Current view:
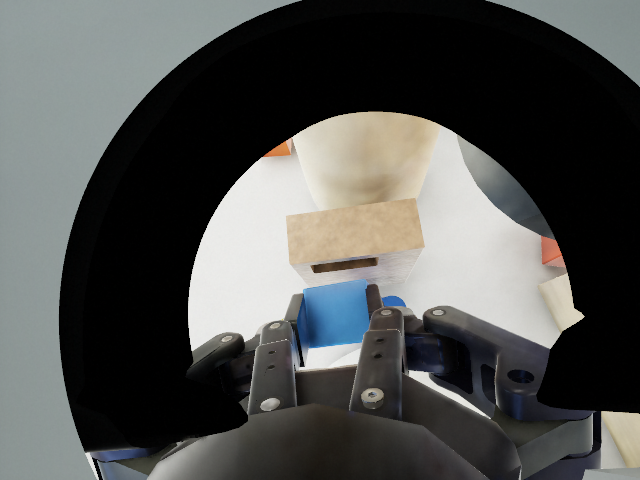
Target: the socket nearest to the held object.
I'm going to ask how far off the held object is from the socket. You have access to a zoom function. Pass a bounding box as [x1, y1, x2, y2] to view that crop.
[220, 190, 410, 380]
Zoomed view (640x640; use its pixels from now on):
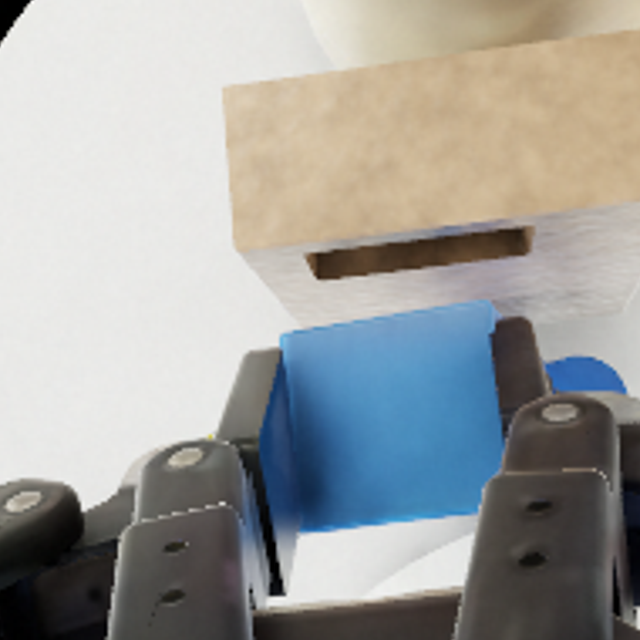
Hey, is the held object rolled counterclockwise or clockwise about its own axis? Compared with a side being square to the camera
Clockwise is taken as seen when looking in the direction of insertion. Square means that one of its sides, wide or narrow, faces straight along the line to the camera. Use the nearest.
counterclockwise
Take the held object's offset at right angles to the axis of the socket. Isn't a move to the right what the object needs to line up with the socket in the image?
Yes
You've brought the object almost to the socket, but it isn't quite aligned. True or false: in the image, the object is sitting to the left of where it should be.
True
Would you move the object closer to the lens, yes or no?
No
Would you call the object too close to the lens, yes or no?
Yes
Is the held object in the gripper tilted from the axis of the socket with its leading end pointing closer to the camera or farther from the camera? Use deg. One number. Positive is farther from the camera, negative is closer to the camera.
-1
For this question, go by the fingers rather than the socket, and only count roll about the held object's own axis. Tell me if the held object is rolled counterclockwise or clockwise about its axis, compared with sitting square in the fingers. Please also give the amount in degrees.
counterclockwise, 8°
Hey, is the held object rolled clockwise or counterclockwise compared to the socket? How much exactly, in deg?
counterclockwise, 9°
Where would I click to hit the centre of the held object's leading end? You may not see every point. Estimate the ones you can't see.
[391, 321]
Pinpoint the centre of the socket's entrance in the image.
[420, 254]
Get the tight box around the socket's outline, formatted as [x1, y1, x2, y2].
[299, 224, 535, 281]
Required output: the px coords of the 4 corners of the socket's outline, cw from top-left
[299, 254], [535, 224], [531, 255], [317, 281]
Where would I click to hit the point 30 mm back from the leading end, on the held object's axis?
[417, 521]
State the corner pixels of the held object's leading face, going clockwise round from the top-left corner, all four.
[273, 330], [488, 296], [504, 312], [305, 343]
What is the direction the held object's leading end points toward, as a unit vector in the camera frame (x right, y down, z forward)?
[-0.11, -0.95, 0.29]
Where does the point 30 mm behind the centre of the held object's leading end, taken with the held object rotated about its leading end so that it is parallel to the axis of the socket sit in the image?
[414, 521]
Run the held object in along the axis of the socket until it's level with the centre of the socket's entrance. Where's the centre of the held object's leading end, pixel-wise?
[383, 246]
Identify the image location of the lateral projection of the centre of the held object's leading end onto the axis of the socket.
[429, 326]
